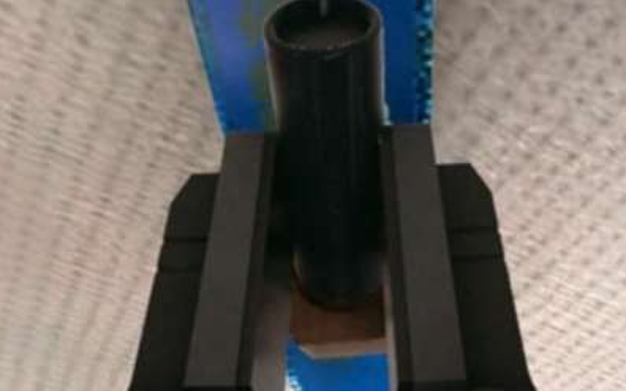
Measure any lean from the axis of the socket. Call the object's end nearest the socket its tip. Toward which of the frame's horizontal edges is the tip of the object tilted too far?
Toward the bottom edge
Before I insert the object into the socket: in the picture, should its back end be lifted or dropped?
Dropped
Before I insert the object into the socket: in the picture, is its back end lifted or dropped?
Lifted
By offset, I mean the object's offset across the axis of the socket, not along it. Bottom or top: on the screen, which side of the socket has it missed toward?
bottom
